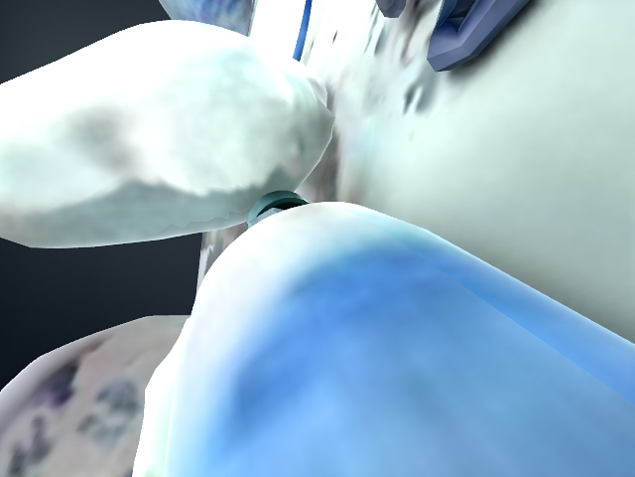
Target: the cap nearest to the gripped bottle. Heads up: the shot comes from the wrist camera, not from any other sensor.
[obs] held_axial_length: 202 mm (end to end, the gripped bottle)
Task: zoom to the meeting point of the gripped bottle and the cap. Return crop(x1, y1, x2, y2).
crop(160, 120, 450, 410)
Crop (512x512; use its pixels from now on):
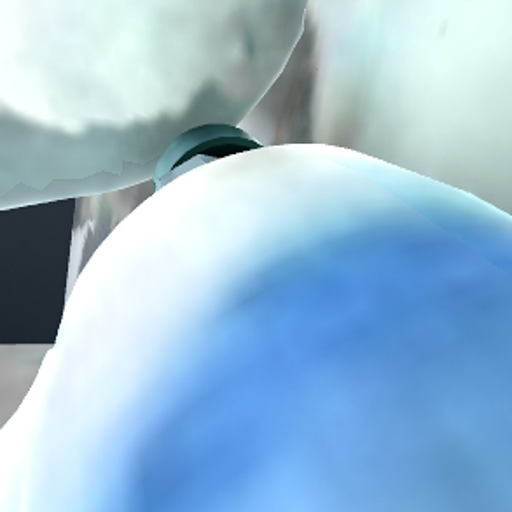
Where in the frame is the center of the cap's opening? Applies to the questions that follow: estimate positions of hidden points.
x=226, y=200
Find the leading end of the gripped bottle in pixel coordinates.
x=206, y=208
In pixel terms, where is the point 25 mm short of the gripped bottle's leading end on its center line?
x=232, y=257
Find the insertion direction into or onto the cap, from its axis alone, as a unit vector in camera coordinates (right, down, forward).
[-0.36, -0.39, 0.85]
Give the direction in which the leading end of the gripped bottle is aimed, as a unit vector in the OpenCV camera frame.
[-0.35, -0.40, 0.85]
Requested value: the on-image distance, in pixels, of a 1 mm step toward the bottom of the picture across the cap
3.5
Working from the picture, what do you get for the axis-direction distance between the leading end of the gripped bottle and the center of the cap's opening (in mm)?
3.0
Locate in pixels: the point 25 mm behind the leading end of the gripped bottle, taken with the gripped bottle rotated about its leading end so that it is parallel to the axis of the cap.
x=234, y=255
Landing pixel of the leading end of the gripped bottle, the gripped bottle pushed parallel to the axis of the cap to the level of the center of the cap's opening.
x=203, y=203
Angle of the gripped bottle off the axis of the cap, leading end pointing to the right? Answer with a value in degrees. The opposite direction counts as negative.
1
